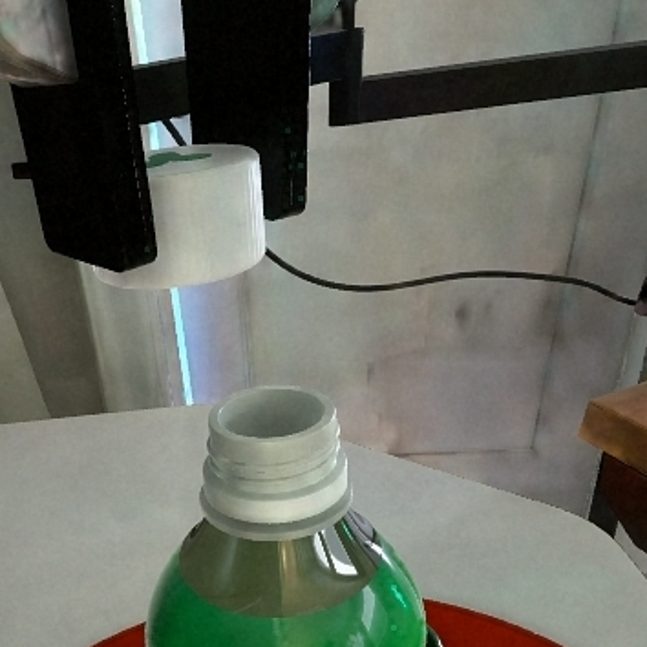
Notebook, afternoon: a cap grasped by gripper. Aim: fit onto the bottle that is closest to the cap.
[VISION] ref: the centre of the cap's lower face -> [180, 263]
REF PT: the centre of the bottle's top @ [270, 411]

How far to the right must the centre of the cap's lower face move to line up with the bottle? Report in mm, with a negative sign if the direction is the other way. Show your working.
Leading end at [180, 263], bottle at [270, 411]
Gap along the axis ≈ 28.7 mm
Pushed straight on, it lands at [198, 412]
Its miss has a component of 71.6 px to the left
Scale that way ≈ 5.01 px/mm
Offset = 71.6 / 5.01 = 14.3 mm
Final answer: 14.3
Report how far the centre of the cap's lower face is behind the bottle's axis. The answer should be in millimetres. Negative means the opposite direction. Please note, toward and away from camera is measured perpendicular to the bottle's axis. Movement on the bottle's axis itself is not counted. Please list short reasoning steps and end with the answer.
Leading end at [180, 263], bottle at [270, 411]
Gap along the axis ≈ 28.7 mm
Pushed straight on, it lands at [198, 412]
Its miss has a component of 6.6 px away from the viewer
Scale that way ≈ 2.24 px/mm
Offset = 6.6 / 2.24 = 2.9 mm
Final answer: 2.9
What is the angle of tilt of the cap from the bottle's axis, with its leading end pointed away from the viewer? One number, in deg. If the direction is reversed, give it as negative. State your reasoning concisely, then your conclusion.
If it were straight, the cap would be seen about 75° from end-on
It's seen about 75° from end-on
Its upper end leans 75 - 75 = 0°
Final answer: 0
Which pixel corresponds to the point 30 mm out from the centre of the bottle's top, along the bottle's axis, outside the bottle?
[261, 251]
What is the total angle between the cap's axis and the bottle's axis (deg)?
0
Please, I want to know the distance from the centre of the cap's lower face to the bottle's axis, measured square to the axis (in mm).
14.6
